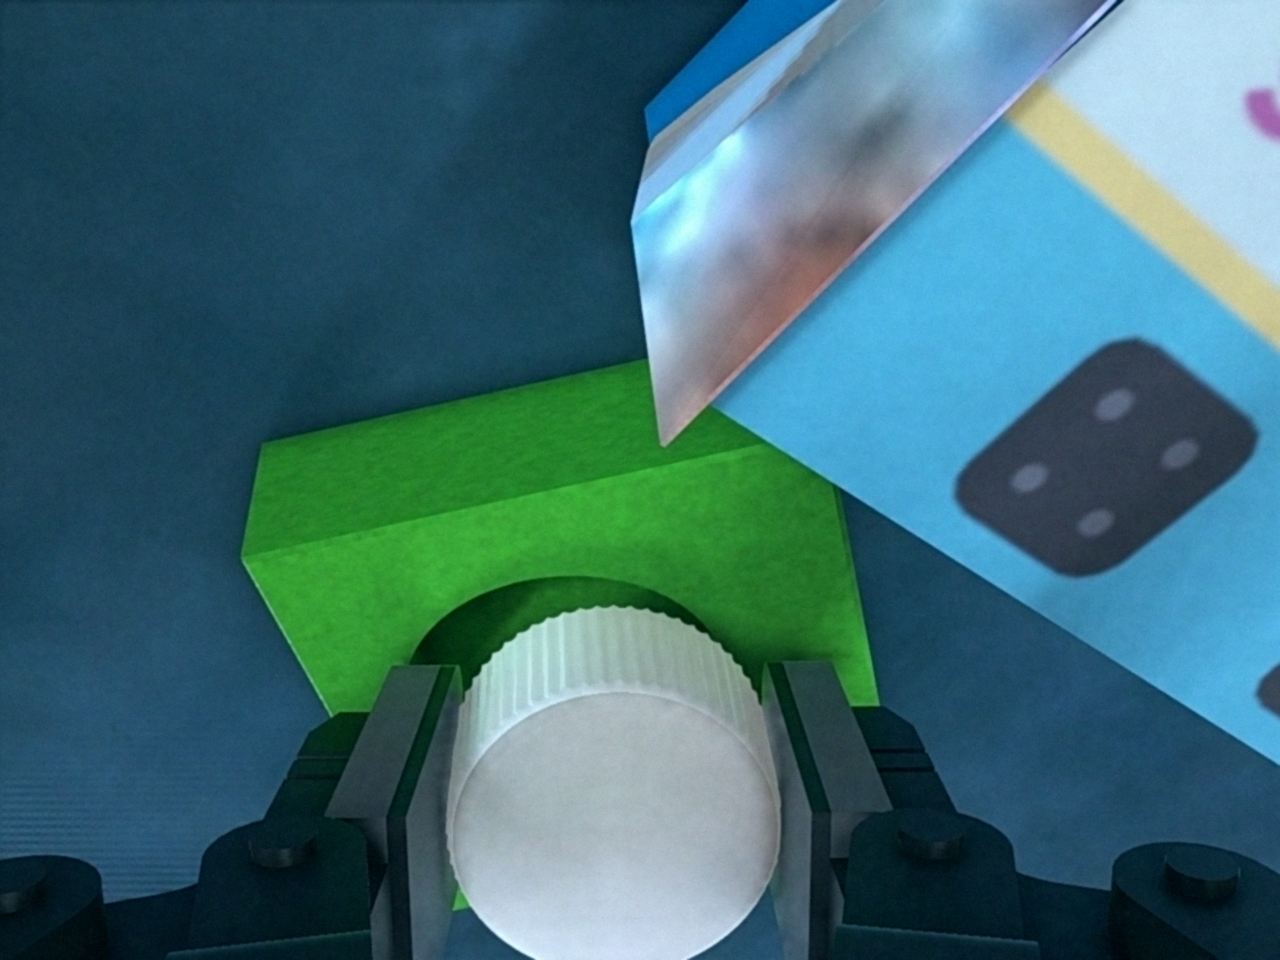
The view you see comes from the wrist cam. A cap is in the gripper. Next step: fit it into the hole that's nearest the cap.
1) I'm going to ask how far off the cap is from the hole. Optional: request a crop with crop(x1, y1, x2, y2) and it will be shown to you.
crop(290, 290, 960, 960)
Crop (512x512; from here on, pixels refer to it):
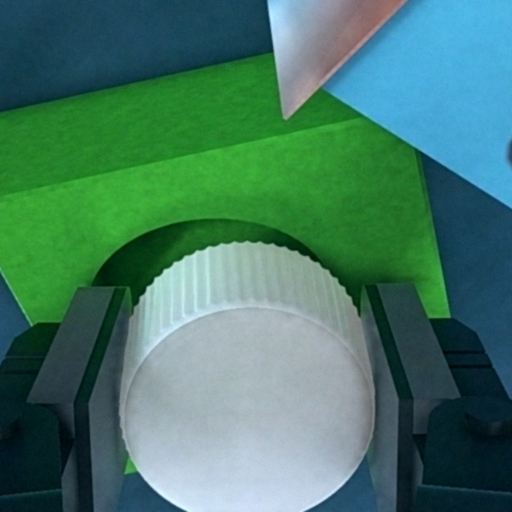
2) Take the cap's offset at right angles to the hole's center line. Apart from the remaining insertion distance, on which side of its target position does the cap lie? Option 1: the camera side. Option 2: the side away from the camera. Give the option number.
2
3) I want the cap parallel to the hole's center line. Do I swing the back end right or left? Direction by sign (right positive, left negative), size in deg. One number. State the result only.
1
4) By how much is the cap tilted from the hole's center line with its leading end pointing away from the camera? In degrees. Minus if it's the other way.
22
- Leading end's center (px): [244, 350]
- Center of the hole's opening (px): [211, 305]
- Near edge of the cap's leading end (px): [239, 239]
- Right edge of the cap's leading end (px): [364, 343]
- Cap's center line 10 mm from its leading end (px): [247, 388]
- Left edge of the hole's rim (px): [89, 312]
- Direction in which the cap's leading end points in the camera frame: [-0.05, -0.32, 0.95]
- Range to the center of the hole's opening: 16.1 cm
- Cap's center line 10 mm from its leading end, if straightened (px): [248, 410]
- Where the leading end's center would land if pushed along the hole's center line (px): [242, 313]
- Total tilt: 22 deg
